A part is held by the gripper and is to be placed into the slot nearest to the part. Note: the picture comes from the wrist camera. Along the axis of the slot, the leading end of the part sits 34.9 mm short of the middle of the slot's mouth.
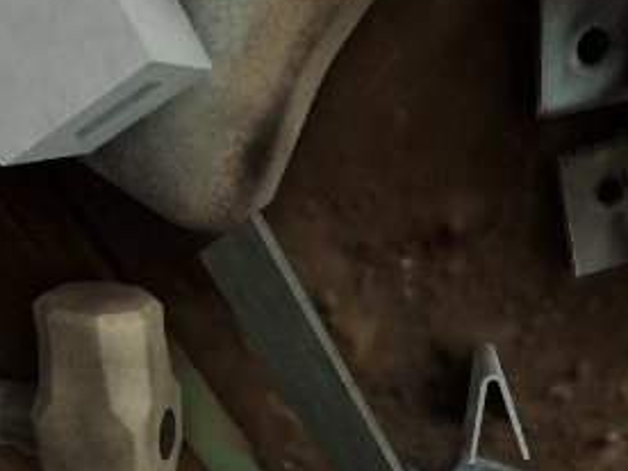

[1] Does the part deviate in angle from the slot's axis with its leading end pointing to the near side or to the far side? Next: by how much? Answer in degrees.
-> 10° to the far side

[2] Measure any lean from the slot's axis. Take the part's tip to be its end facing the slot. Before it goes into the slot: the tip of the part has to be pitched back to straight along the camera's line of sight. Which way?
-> Toward the lens

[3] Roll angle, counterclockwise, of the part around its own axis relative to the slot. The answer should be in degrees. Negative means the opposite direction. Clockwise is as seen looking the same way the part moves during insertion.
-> 20

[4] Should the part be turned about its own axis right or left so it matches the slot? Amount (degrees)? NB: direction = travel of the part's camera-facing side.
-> 20° right

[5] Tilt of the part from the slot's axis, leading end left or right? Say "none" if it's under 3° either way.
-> none

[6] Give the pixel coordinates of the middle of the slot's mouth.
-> (110, 114)

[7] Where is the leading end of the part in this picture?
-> (227, 233)

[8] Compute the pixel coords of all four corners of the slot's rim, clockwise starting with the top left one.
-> (58, 144), (147, 81), (163, 83), (77, 142)

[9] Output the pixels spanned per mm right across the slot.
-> 4.3

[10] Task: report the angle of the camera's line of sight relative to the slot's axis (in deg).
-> 78

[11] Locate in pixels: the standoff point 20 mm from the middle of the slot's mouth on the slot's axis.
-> (161, 196)

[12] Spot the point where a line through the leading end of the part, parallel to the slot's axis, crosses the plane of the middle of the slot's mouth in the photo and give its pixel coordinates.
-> (145, 93)

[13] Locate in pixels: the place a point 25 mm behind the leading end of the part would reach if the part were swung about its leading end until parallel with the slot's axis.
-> (274, 315)

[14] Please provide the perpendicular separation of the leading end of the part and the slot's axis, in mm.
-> 10
